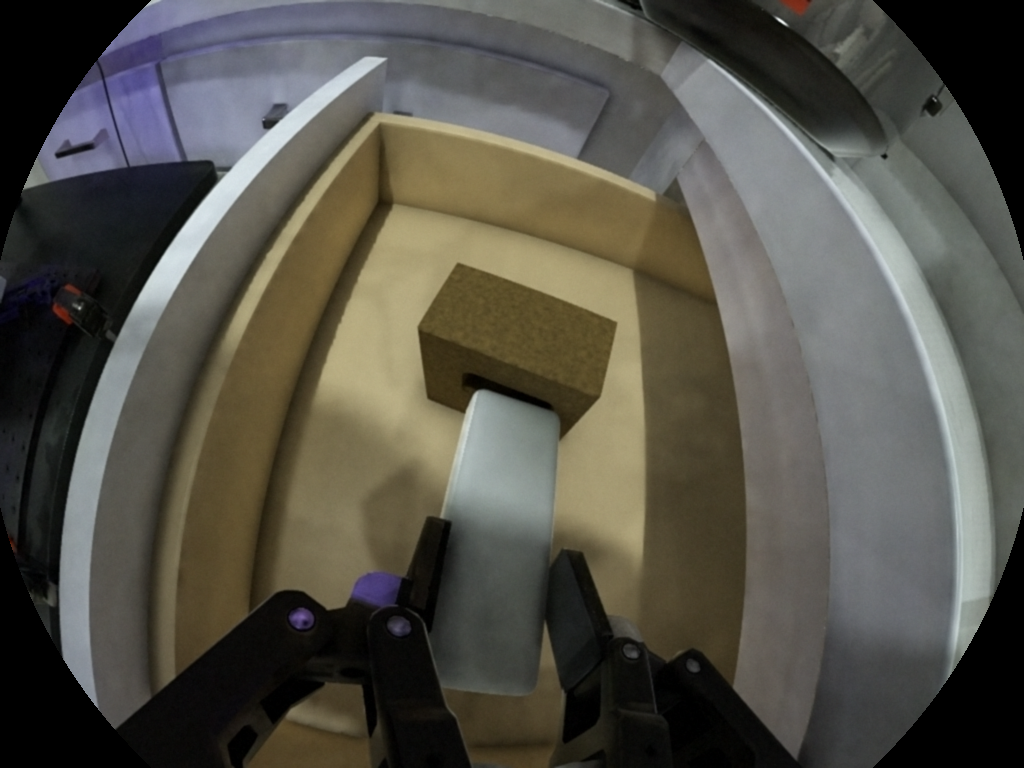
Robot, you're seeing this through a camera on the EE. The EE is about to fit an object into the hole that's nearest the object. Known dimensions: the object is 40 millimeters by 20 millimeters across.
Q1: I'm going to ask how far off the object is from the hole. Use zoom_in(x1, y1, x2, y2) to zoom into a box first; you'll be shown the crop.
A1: zoom_in(310, 290, 760, 740)
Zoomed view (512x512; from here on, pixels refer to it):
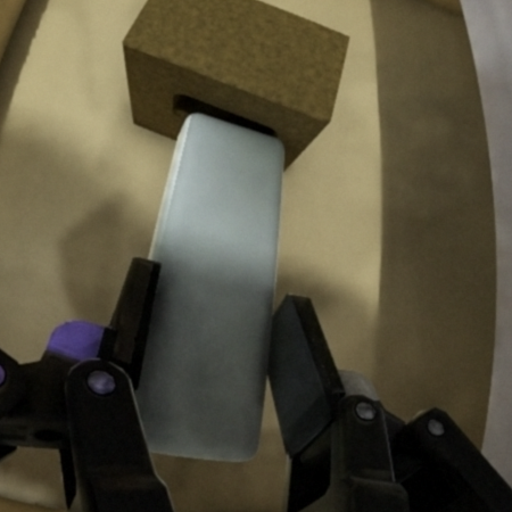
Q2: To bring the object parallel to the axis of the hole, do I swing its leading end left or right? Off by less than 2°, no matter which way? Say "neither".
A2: Right
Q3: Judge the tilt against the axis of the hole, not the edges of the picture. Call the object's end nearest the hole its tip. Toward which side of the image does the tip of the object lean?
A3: Left
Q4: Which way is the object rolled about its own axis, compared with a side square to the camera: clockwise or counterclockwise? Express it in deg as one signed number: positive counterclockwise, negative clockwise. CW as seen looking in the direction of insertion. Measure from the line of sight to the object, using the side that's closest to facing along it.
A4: -15
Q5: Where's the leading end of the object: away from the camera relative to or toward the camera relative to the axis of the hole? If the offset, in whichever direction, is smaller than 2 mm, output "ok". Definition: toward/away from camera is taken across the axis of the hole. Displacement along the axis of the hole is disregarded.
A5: ok
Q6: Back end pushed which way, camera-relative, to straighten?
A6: Away from the camera.
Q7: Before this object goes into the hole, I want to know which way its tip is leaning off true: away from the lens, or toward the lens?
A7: Away from the lens
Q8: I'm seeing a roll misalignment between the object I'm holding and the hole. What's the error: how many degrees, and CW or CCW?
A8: 7° CW
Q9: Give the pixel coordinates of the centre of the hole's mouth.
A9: (223, 123)
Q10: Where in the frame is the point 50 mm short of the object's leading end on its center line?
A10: (213, 254)
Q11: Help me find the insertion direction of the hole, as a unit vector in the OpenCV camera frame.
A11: [0.33, -0.83, 0.46]
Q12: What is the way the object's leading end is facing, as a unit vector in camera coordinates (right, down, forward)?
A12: [0.12, -0.73, 0.67]
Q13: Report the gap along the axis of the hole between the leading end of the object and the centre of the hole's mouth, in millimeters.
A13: 3.9 mm
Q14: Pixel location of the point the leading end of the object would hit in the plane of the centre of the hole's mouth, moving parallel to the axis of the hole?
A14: (235, 127)
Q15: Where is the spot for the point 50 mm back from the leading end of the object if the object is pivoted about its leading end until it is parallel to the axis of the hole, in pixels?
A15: (186, 256)
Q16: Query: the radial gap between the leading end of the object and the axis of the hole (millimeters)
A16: 5.1 mm
